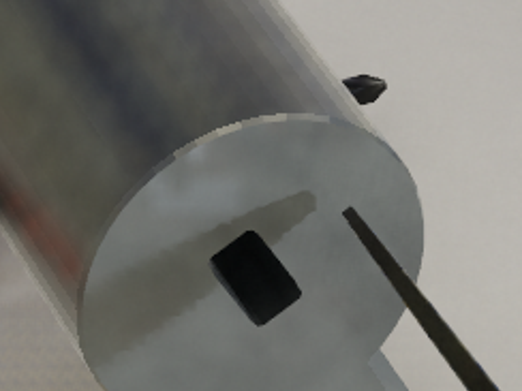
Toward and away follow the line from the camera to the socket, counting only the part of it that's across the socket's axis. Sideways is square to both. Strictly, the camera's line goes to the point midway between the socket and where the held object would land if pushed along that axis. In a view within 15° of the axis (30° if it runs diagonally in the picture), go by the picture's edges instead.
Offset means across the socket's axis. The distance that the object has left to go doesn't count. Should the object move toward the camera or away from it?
away
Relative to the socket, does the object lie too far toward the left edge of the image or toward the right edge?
It lies too far toward the right edge.
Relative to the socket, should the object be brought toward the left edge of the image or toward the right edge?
It should be brought toward the left edge.
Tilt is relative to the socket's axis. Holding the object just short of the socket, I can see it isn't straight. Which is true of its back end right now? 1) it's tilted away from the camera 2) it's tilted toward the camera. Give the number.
1
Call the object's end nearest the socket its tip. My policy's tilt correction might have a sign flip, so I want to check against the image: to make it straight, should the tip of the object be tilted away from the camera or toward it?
The tip should be tilted away from the camera.
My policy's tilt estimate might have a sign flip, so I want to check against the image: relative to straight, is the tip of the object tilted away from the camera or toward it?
The tip is tilted toward the camera.
